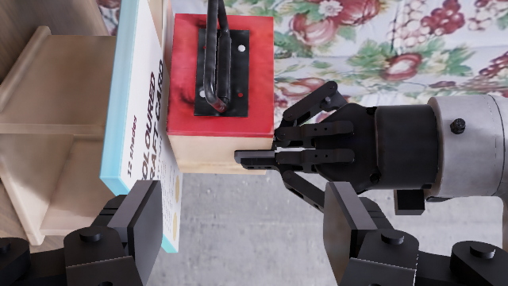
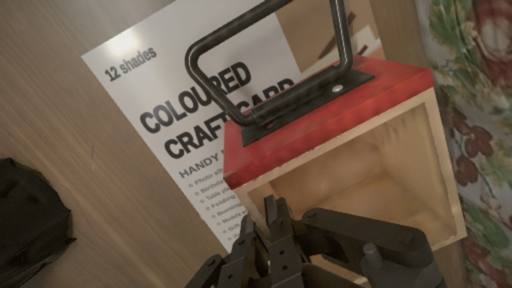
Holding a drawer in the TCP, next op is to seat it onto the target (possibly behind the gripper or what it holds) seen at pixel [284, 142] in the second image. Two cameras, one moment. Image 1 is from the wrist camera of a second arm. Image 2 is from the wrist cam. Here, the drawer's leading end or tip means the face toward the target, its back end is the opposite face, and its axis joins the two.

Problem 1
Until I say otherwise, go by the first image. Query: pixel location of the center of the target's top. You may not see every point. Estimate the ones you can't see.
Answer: (166,112)
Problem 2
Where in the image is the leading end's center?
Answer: (177,99)
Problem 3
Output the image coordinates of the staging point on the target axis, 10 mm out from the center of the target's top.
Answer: (177,113)
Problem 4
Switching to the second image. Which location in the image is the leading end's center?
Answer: (313,147)
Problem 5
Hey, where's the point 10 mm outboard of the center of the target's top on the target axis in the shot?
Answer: (286,146)
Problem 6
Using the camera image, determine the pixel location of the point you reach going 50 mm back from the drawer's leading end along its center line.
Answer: (334,175)
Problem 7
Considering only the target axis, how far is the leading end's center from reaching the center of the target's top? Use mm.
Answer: 7.4 mm
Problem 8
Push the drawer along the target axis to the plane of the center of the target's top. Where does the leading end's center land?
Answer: (311,144)
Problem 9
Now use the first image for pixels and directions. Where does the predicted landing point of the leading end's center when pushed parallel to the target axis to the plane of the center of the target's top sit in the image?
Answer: (170,99)
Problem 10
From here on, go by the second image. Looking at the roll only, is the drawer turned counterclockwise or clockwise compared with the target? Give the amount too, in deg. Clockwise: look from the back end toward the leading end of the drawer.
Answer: Counterclockwise, 1°
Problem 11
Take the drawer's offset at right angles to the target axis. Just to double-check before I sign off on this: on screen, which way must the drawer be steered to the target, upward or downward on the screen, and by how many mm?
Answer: Upward, 3.0 mm
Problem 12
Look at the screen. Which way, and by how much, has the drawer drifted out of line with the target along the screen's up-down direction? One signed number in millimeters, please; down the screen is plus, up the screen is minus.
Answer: +3.0 mm
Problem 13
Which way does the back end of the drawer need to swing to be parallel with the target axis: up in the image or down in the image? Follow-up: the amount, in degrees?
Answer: Up, 1°
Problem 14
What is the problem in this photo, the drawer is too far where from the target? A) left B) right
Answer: B
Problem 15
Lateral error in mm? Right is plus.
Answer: 25.4 mm
